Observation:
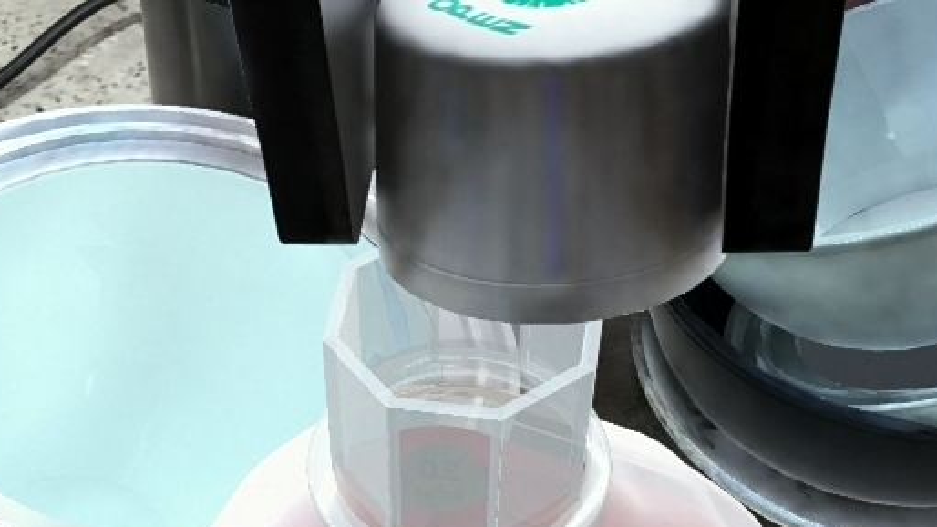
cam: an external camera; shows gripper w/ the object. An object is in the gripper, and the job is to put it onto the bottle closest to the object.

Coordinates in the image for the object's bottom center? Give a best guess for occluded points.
[551, 237]

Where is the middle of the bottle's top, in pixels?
[465, 314]

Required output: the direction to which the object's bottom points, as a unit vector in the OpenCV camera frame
[0.10, 0.79, 0.61]

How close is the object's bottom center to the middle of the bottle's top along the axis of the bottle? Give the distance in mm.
7 mm

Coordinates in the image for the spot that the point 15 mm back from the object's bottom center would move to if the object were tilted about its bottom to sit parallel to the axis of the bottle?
[561, 107]

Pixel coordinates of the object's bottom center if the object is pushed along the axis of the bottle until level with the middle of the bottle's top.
[546, 288]

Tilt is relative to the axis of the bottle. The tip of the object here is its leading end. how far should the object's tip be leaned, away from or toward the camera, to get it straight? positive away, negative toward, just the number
+14°

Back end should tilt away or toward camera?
toward

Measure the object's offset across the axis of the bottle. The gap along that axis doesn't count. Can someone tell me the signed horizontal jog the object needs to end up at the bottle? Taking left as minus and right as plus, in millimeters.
-8 mm

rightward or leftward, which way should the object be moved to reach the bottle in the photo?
leftward

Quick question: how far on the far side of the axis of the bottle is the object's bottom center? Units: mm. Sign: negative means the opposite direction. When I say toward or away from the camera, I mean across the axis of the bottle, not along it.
+4

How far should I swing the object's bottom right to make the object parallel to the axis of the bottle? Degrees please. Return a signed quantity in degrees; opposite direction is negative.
-3
